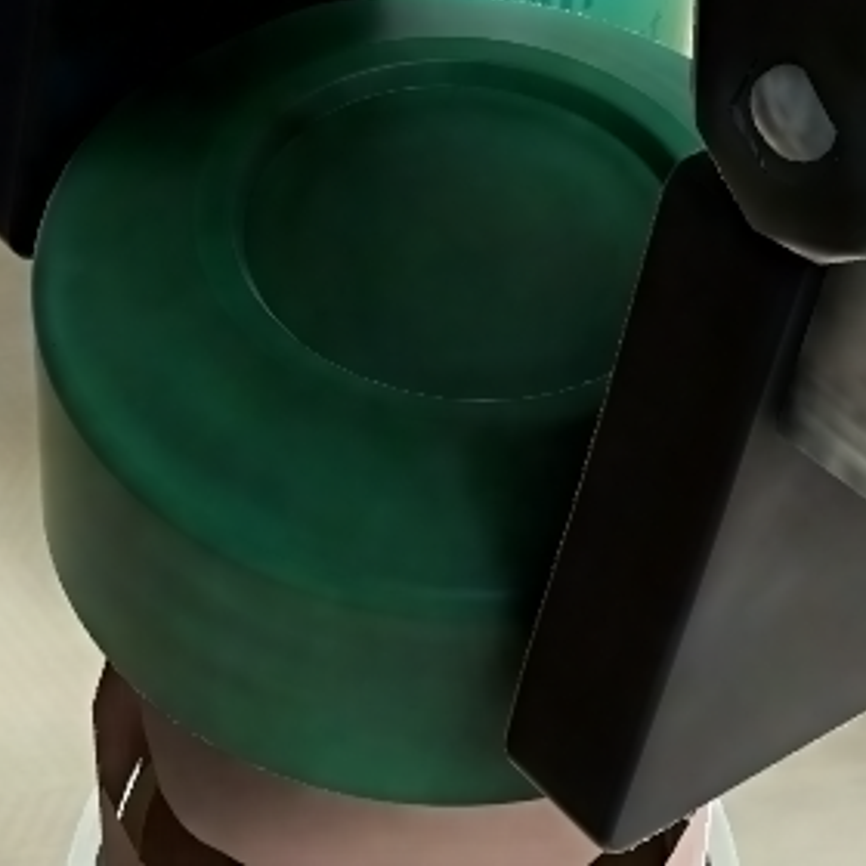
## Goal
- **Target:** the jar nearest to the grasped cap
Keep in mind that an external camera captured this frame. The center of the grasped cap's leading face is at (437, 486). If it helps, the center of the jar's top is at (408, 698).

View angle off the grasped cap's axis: 41°
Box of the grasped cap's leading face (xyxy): [40, 208, 824, 810]
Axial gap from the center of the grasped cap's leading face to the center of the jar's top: 24.0 mm
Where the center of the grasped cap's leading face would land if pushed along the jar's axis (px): (431, 768)
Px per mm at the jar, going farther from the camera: 14.3

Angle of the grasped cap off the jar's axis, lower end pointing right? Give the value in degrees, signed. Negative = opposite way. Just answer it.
-4

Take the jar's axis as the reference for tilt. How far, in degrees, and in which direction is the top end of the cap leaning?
4° to the right
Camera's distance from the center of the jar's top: 21.4 cm

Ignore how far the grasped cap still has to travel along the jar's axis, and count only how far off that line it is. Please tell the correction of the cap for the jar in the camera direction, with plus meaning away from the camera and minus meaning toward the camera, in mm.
+4.8 mm

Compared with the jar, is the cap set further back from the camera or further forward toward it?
Further forward

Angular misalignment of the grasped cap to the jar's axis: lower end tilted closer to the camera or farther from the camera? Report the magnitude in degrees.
0°

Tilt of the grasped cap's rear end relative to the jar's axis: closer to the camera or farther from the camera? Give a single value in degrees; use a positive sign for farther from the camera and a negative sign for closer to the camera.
0
